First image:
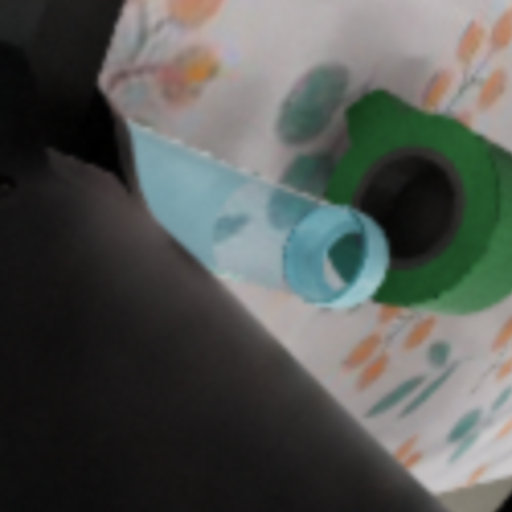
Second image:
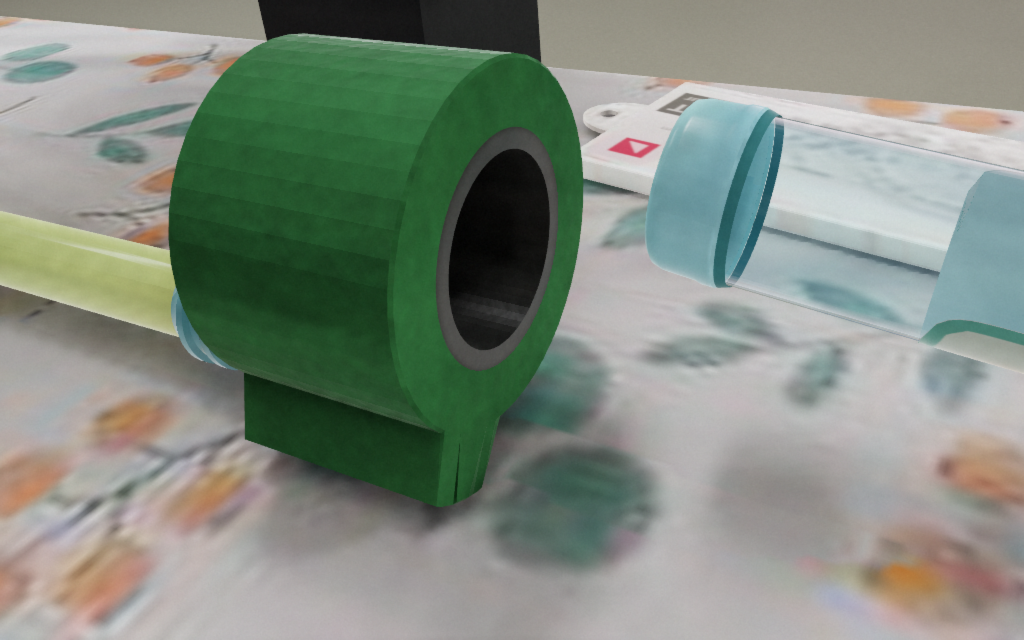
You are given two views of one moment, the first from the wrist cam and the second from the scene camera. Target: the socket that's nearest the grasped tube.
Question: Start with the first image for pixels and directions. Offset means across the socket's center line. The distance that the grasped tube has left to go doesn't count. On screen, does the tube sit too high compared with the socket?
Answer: No
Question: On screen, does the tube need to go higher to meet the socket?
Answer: Yes
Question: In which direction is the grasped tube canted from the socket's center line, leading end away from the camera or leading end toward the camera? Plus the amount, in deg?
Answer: Toward, 6.5°
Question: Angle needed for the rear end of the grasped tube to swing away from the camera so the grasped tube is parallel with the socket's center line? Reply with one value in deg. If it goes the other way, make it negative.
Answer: -6.5
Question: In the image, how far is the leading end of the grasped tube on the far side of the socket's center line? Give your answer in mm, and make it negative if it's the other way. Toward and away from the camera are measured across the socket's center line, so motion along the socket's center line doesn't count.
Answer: -0.8
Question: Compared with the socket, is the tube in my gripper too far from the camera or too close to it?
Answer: It's too close to the camera.
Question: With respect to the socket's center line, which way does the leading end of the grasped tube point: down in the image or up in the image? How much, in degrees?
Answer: Down, 1.3°
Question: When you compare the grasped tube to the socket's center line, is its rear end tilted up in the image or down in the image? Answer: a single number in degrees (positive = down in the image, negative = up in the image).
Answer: -1.3
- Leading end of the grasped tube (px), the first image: (350, 262)
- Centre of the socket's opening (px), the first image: (406, 207)
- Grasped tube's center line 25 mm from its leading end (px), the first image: (300, 246)
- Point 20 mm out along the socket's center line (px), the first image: (377, 196)
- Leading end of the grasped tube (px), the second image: (674, 182)
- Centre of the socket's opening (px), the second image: (503, 251)
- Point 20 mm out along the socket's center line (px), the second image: (606, 271)
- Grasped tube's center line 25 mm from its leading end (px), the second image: (814, 218)
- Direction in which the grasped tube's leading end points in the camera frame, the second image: [-0.88, -0.30, 0.37]
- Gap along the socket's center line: 23.8 mm
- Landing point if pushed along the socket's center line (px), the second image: (555, 164)
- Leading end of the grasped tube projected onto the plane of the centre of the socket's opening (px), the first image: (385, 271)
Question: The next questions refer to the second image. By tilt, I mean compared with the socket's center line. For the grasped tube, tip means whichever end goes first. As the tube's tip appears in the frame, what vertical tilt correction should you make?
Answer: Tip tilted down
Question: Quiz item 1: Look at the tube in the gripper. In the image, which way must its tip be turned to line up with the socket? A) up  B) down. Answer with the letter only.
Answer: B
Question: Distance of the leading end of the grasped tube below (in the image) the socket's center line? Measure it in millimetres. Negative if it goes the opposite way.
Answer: -17.1
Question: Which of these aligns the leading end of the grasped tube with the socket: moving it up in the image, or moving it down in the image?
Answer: Down
